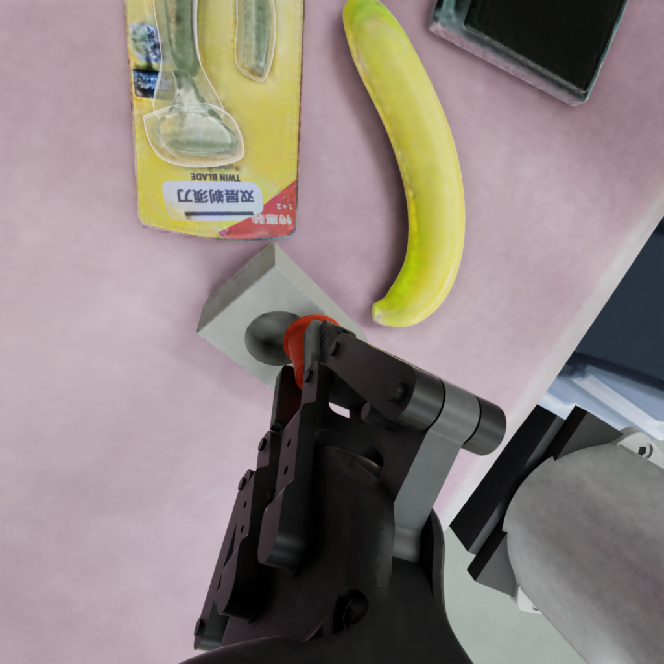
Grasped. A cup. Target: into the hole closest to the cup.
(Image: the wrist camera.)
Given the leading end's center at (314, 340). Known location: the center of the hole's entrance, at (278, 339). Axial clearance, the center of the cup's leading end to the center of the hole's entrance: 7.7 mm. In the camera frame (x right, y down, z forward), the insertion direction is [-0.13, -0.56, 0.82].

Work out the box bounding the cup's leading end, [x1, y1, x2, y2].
[283, 314, 344, 364]
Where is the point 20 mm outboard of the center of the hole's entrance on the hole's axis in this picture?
(279, 363)
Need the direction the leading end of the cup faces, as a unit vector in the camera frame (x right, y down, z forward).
[-0.12, -0.55, 0.82]
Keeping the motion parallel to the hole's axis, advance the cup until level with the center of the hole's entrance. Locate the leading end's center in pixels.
(312, 331)
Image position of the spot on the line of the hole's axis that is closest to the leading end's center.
(278, 348)
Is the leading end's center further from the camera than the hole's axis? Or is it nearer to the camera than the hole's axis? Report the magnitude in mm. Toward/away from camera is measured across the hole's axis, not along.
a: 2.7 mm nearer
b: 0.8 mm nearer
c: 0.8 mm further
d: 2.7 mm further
a
